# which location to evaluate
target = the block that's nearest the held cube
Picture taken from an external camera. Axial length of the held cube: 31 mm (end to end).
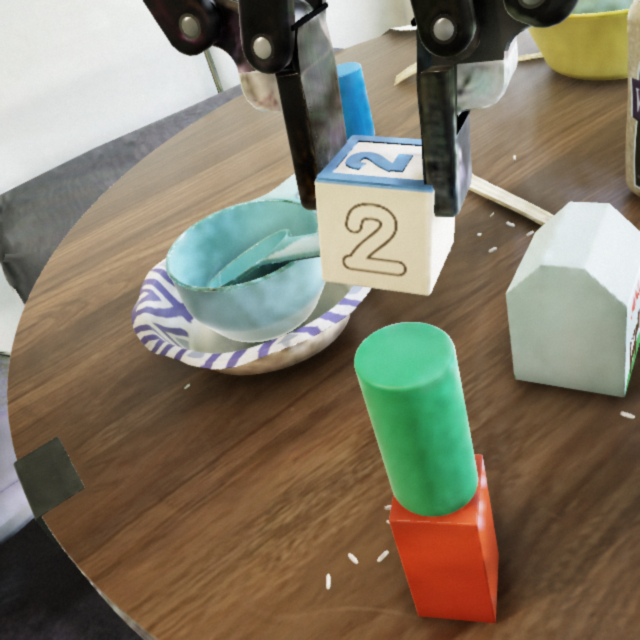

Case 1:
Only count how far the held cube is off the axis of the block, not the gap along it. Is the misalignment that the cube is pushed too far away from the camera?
Yes

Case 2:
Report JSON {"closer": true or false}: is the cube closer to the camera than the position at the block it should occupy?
{"closer": false}

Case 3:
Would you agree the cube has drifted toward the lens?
No

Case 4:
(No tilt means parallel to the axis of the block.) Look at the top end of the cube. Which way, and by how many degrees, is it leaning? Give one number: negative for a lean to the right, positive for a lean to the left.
-10.2°

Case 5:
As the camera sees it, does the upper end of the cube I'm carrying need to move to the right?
No

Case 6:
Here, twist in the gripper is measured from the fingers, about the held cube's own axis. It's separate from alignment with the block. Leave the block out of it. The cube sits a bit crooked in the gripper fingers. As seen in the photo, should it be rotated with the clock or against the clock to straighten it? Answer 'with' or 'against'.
with

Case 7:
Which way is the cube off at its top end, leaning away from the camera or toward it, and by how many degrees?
Away from the camera, 2.6°
